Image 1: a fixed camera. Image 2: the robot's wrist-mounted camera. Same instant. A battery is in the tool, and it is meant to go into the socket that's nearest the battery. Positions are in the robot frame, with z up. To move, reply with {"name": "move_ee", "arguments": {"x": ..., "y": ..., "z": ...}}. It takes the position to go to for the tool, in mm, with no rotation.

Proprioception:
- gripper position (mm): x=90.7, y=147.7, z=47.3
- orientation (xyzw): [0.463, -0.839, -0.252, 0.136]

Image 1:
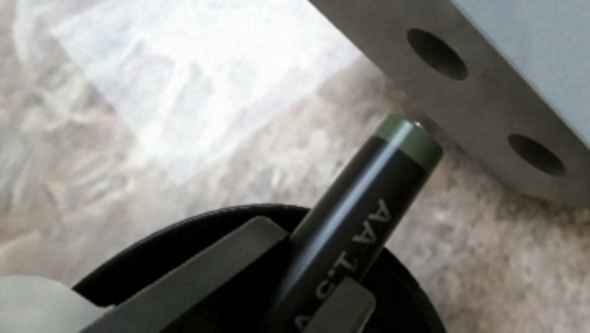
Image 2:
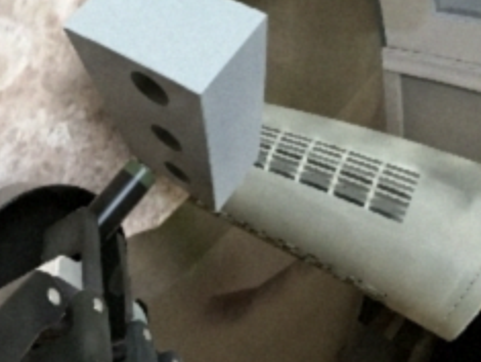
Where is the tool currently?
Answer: x=90.7, y=147.7, z=47.3

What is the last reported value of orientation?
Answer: [0.463, -0.839, -0.252, 0.136]
